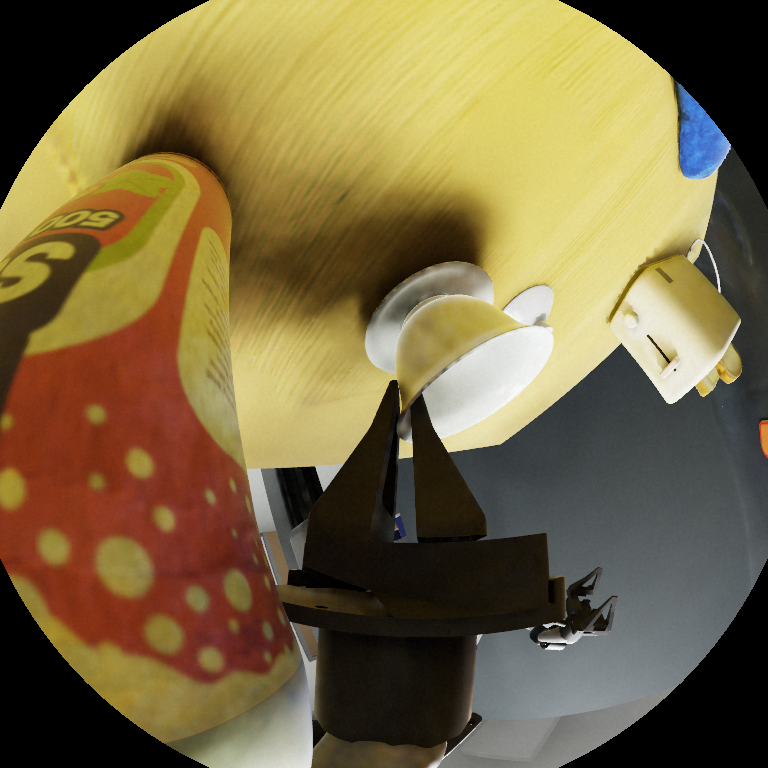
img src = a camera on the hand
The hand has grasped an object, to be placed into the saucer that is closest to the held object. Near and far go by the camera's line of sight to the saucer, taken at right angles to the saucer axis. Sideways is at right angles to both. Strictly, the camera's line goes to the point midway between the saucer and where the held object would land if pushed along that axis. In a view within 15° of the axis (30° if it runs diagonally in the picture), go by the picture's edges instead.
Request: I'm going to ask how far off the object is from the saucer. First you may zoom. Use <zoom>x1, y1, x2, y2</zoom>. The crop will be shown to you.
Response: <zoom>290, 140, 550, 400</zoom>
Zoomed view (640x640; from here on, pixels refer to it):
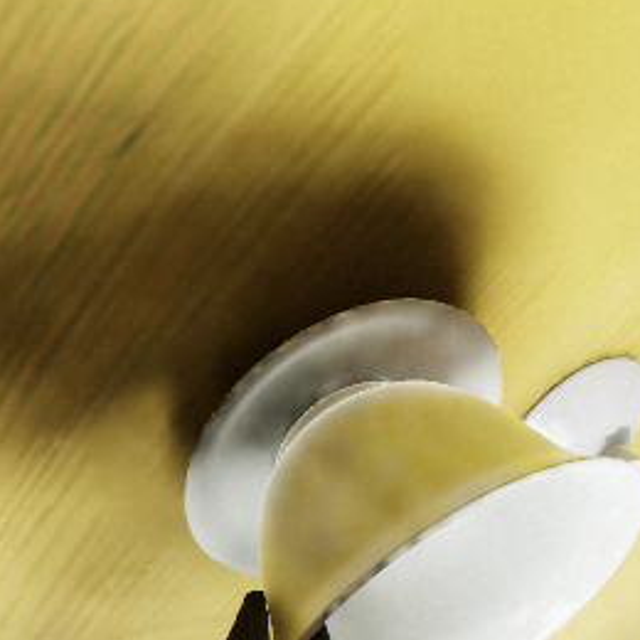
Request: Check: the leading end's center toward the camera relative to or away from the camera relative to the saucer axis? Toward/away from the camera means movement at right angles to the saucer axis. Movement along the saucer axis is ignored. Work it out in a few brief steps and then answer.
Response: Leading end at (347, 443), saucer at (357, 455)
Gap along the axis ≈ 8.0 mm
Pushed straight in, it lands at (330, 421)
Its miss has a component of 43.5 px toward the camera
Scale that way ≈ 2.48 px/mm
Offset = 43.5 / 2.48 = 17.5 mm
Final answer: toward
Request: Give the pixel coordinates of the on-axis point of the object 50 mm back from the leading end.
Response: (465, 617)
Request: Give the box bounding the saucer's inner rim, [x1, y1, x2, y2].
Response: [200, 314, 494, 567]
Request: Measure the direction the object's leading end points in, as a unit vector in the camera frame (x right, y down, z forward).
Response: [-0.38, -0.78, 0.50]
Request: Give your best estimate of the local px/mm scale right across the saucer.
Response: 3.9
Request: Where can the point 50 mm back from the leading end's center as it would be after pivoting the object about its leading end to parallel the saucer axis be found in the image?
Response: (466, 616)
